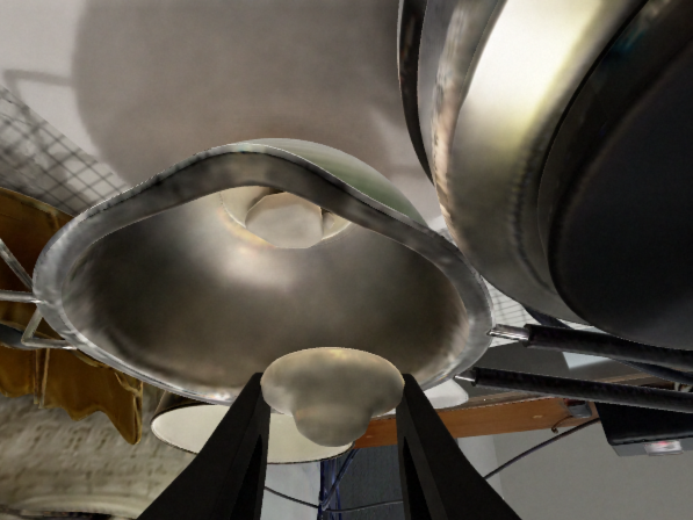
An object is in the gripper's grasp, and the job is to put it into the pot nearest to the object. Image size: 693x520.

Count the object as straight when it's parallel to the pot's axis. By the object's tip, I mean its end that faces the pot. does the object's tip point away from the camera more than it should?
yes
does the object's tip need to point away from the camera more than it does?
no
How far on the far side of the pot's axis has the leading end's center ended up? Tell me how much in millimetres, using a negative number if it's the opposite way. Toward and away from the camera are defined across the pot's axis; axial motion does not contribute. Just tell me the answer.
-13.4
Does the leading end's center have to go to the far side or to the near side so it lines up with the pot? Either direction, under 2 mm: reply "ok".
far side
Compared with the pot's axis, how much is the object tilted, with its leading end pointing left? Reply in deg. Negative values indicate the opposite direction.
+1
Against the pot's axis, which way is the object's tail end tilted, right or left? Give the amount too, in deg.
1° right
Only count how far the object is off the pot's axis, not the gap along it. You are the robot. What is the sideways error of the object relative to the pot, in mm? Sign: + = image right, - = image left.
+17.0 mm
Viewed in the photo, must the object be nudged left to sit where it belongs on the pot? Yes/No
Yes
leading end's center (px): (332, 375)
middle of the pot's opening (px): (273, 339)
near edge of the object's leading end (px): (339, 343)
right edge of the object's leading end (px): (399, 379)
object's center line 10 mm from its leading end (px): (332, 414)
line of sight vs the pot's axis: 64°
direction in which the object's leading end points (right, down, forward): [0.02, -0.80, 0.59]
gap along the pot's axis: 15.7 mm
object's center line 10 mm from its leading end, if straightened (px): (331, 414)
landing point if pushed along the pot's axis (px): (334, 321)
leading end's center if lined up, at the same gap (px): (267, 389)
